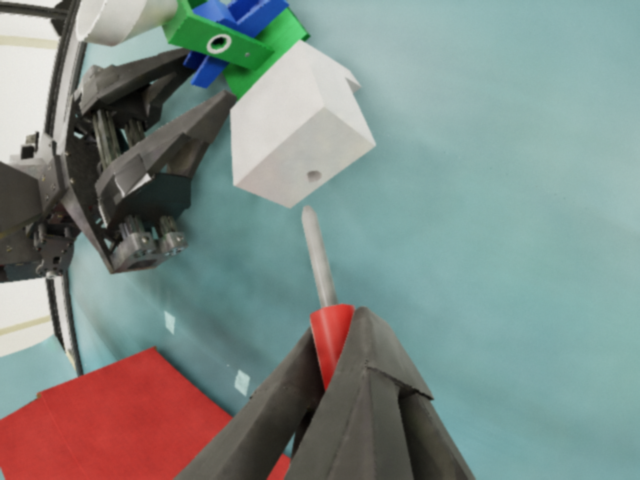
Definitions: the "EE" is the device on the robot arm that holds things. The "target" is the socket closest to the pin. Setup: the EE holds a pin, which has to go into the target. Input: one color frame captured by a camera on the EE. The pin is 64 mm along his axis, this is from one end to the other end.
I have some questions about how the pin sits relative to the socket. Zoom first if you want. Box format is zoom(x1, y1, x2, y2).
zoom(210, 140, 360, 290)
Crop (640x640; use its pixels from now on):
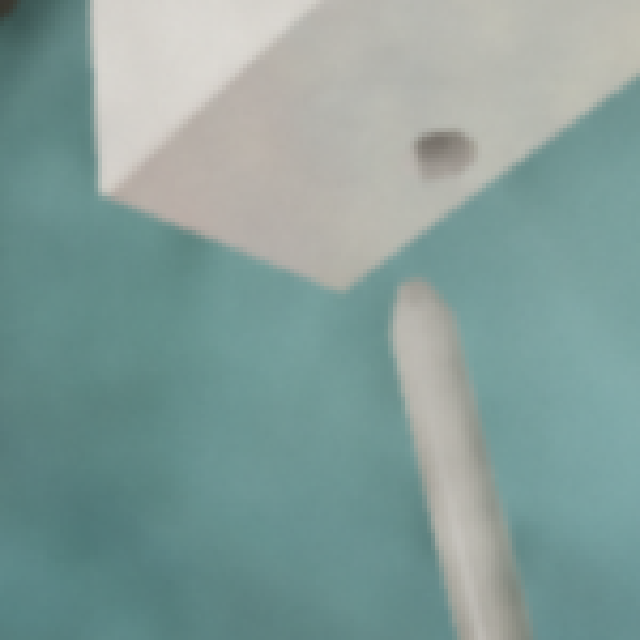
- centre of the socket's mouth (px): (439, 156)
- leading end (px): (413, 286)
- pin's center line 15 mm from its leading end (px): (450, 445)
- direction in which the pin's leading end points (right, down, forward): [-0.21, -0.85, 0.49]
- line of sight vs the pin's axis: 55°
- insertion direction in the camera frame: [-0.20, -0.86, 0.47]
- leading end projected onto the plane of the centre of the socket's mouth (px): (386, 166)
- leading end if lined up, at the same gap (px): (469, 275)
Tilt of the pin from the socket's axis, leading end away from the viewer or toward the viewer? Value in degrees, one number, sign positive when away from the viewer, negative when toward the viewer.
1
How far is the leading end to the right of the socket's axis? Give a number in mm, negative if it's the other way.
-4.6
